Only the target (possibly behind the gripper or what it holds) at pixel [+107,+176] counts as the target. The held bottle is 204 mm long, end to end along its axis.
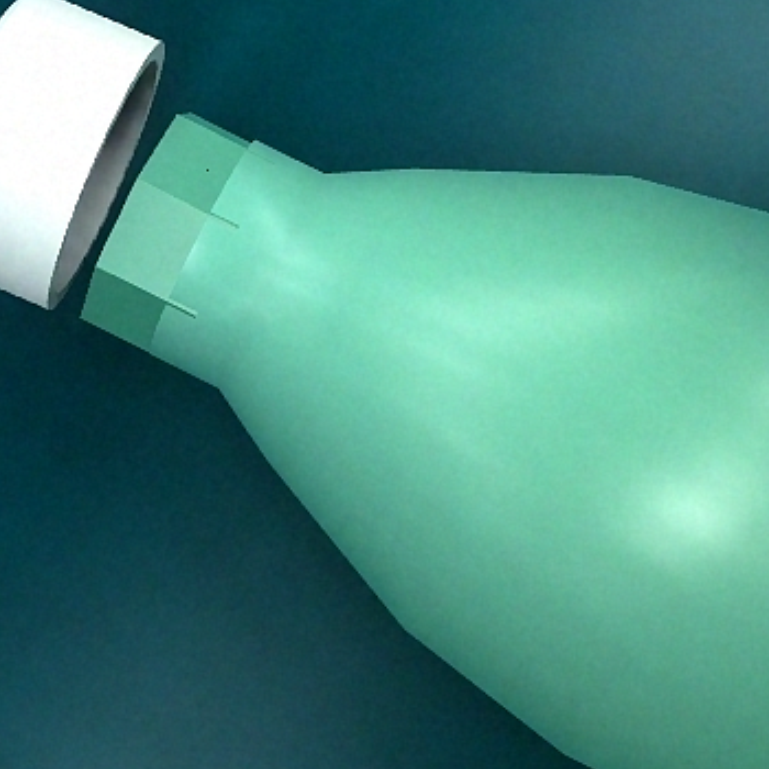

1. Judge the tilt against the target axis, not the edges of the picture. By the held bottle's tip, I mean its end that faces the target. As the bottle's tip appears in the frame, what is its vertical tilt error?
Tip tilted up
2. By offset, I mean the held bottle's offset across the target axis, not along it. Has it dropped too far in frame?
Yes
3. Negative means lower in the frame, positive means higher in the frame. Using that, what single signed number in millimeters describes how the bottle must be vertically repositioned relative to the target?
+2 mm
